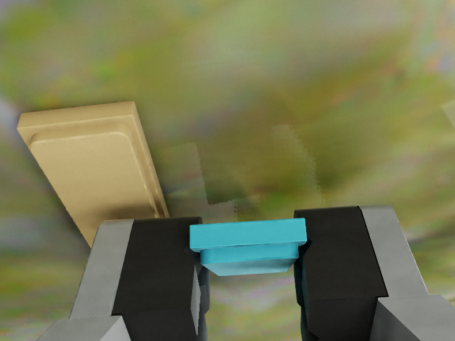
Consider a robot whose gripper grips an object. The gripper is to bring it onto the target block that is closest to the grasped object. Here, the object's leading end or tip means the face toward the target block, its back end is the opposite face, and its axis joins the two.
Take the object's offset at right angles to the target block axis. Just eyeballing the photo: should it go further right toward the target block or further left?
It should go further left.
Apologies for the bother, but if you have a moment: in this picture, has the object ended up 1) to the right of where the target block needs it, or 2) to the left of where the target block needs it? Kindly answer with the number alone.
1
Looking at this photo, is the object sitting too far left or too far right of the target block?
It's sitting too far right.
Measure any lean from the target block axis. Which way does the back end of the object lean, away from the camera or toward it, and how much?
Away from the camera, 21 degrees.
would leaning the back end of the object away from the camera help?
no
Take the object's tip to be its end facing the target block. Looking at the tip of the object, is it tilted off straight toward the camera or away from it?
Toward
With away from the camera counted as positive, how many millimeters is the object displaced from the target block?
-3.0 mm
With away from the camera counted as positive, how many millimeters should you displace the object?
3.0 mm
